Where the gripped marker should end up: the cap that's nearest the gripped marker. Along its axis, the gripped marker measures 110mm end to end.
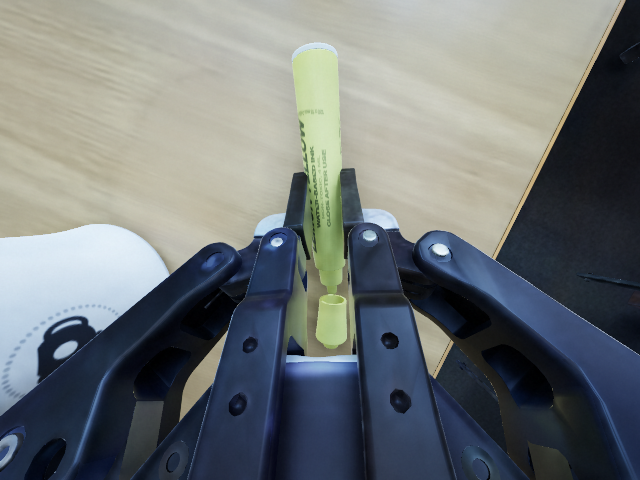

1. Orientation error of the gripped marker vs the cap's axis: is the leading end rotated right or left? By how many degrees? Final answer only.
Right, 6 deg
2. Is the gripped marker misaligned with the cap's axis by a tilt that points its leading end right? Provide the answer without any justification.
Yes
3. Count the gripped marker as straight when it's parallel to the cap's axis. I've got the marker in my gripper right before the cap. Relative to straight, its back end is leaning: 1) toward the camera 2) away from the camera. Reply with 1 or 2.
1
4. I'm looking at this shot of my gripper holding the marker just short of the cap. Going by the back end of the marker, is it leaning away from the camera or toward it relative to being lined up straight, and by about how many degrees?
Toward the camera, 13°
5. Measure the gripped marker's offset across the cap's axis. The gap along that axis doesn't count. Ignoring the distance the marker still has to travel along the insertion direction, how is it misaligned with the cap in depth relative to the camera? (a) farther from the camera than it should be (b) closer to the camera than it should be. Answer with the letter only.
b
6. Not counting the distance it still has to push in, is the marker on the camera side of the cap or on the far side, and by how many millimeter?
On the camera side, 2.9 mm.
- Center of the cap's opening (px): (332, 299)
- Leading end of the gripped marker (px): (332, 294)
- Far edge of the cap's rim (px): (333, 295)
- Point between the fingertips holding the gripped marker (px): (325, 187)
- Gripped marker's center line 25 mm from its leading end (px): (329, 254)
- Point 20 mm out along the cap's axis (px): (334, 266)
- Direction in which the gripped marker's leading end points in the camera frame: [0.08, 0.95, 0.31]
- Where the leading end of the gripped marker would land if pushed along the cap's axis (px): (332, 301)
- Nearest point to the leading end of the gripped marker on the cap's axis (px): (333, 292)
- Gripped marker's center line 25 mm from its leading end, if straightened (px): (334, 251)
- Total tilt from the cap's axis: 15 deg
